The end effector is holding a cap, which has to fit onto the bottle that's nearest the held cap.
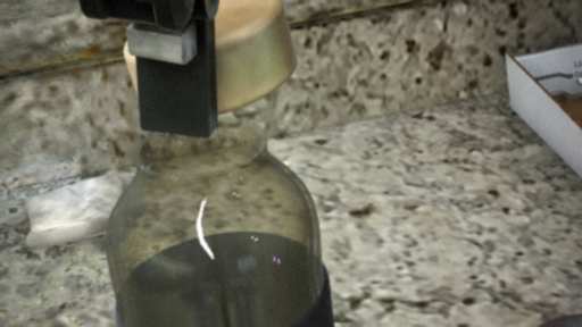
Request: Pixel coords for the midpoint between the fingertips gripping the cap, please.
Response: (212, 98)
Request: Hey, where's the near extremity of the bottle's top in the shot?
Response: (204, 177)
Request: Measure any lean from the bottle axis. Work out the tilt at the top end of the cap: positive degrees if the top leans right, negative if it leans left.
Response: -9°
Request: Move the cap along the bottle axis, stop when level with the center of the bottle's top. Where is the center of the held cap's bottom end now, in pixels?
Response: (226, 122)
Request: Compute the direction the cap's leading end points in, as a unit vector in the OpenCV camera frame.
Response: [0.26, 0.87, 0.41]
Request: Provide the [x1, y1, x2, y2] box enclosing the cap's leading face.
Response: [143, 52, 298, 123]
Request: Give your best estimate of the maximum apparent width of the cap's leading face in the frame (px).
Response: 162 px
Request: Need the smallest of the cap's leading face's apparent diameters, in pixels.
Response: 55 px
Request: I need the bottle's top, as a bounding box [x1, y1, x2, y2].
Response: [132, 116, 267, 178]
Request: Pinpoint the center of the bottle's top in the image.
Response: (200, 145)
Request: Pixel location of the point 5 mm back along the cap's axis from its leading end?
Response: (216, 71)
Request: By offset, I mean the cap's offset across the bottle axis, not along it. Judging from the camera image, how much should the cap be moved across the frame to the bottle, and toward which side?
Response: 8.9 mm toward the left
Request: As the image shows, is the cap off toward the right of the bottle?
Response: Yes
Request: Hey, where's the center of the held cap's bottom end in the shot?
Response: (221, 85)
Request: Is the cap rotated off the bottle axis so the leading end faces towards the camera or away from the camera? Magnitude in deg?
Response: towards, 3°
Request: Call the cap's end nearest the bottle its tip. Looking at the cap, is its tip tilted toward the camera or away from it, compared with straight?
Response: toward
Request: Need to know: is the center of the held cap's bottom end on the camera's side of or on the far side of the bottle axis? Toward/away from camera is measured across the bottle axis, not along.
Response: far side
